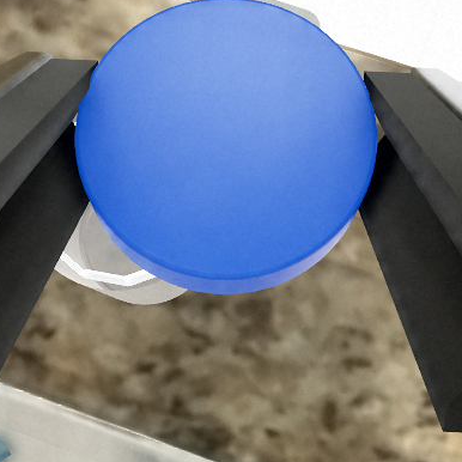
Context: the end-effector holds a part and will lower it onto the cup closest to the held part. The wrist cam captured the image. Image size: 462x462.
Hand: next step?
Swing the part's back end 4.8° down in the image, pivoting on its lower end. Move the part 24.2 mm left and 5.3 mm up in the image. Then push it straight on.
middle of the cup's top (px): (119, 193)
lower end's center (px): (225, 155)
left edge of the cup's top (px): (31, 194)
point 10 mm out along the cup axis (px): (112, 182)
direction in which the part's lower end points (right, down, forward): [0.01, 0.25, 0.97]
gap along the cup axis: 47.3 mm
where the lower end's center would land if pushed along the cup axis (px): (228, 216)
